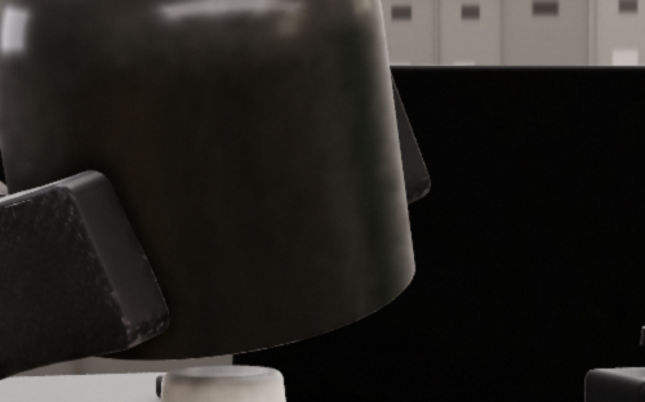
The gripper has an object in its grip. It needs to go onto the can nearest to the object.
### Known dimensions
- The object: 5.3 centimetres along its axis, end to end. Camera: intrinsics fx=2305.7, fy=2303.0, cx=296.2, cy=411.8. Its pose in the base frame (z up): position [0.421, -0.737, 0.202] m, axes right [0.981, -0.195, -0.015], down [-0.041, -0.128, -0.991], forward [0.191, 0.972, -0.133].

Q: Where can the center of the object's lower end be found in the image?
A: (222, 290)

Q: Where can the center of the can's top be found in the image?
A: (223, 371)

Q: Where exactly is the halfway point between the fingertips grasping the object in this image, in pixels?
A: (282, 191)

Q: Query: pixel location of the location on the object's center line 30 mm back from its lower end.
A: (190, 75)

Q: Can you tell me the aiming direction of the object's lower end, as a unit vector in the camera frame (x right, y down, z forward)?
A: [0.13, 0.92, 0.36]

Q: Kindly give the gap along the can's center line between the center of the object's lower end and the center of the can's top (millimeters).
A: 11.4 mm

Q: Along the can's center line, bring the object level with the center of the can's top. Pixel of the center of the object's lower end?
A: (223, 374)

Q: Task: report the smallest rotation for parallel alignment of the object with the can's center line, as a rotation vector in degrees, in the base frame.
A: [-12, 9, 0]

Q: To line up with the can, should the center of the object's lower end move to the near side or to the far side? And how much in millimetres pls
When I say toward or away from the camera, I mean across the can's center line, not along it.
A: far side, 3.4 mm

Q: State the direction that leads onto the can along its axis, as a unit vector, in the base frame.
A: [0.00, 0.00, -1.00]

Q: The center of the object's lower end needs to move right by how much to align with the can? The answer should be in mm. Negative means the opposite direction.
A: -0.1

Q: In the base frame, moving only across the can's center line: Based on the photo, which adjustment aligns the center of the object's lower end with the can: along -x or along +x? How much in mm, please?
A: +x, 0.4 mm

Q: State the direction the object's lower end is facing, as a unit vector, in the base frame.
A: [0.16, 0.21, -0.96]

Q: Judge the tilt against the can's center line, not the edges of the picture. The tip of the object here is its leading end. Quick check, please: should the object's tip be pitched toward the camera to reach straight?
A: Yes

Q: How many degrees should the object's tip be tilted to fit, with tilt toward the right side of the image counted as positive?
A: -7°

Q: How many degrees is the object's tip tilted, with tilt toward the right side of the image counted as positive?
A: 7°

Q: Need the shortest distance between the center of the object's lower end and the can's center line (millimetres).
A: 3.4 mm
